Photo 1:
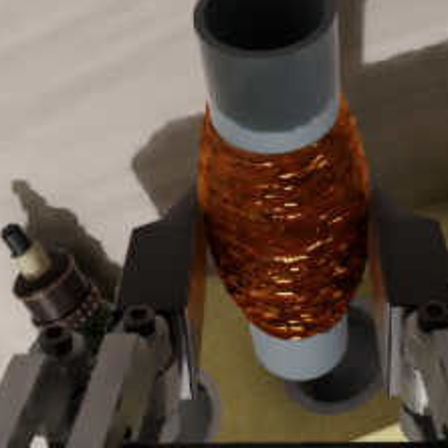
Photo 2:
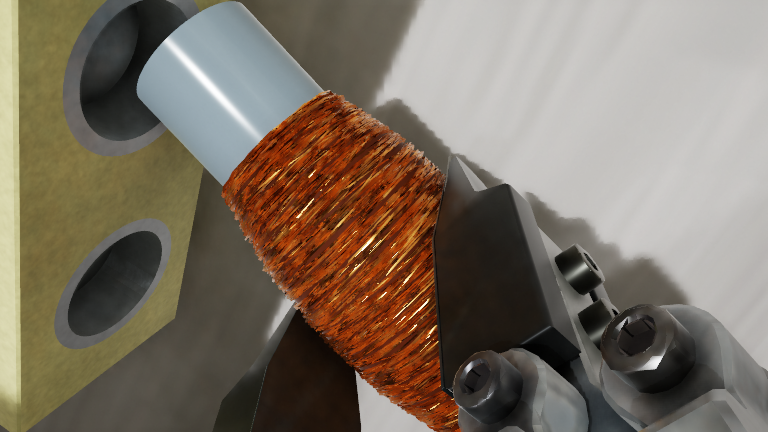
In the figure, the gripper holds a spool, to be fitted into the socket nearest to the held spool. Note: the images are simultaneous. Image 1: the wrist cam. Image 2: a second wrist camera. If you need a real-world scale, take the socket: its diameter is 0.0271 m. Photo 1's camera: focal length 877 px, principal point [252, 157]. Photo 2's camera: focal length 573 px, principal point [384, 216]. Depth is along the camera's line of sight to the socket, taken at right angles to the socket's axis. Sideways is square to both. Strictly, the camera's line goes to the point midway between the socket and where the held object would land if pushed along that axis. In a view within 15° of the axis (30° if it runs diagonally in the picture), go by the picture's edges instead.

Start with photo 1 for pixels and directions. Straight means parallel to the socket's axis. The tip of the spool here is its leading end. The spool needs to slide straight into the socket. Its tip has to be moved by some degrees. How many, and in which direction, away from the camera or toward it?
10 degrees, toward the camera.
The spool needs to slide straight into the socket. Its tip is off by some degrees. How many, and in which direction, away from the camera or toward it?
10 degrees, away from the camera.
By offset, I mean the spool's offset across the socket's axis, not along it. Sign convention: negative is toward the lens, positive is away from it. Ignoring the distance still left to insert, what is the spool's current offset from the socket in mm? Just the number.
6.5
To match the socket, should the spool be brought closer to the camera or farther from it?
Closer
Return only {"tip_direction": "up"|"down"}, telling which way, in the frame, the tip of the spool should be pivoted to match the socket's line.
{"tip_direction": "up"}
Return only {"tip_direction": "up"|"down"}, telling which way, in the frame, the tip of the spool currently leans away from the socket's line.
{"tip_direction": "down"}
